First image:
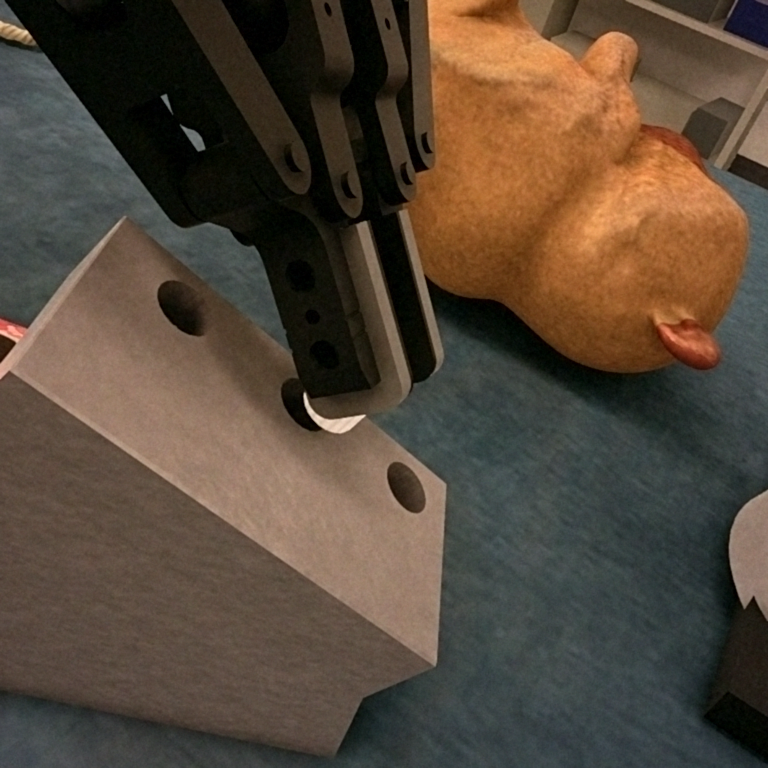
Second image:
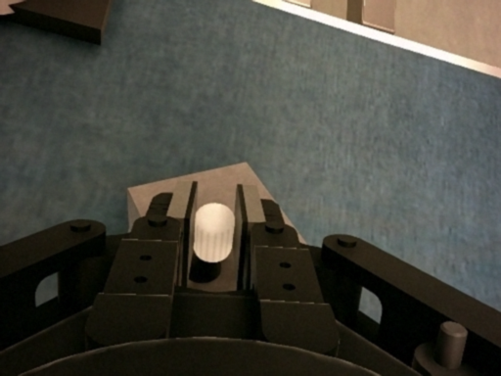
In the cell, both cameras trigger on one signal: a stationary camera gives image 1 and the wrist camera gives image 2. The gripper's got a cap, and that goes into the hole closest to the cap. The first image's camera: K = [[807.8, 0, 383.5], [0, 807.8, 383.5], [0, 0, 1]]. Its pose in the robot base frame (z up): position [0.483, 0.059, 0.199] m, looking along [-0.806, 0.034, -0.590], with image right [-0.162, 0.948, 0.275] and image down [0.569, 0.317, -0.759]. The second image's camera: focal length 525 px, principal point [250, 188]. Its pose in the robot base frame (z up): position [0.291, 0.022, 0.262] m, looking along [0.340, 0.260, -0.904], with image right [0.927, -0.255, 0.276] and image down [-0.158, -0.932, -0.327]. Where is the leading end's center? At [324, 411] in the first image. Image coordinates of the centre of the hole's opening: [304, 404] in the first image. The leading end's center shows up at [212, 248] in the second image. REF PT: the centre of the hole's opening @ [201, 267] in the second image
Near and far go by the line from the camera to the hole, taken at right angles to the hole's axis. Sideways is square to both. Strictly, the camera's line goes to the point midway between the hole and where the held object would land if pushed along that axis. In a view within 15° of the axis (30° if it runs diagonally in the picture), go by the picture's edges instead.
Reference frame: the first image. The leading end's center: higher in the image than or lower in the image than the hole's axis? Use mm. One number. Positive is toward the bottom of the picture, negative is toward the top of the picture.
4

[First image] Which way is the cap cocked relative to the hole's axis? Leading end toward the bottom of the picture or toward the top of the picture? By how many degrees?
down, 7°

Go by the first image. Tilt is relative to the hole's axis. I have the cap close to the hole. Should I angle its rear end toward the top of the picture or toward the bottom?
Bottom

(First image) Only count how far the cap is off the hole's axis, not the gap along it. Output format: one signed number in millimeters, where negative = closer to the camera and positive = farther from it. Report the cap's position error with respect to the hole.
-3
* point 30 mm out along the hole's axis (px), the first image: [396, 338]
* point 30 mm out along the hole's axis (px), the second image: [206, 206]
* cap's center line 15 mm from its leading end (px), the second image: [214, 222]
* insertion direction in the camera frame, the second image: [-0.11, 0.75, 0.65]
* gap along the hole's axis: 6 mm
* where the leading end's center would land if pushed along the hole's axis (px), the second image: [211, 259]
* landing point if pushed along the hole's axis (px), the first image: [307, 423]

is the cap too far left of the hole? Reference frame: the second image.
no

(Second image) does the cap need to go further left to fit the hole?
yes
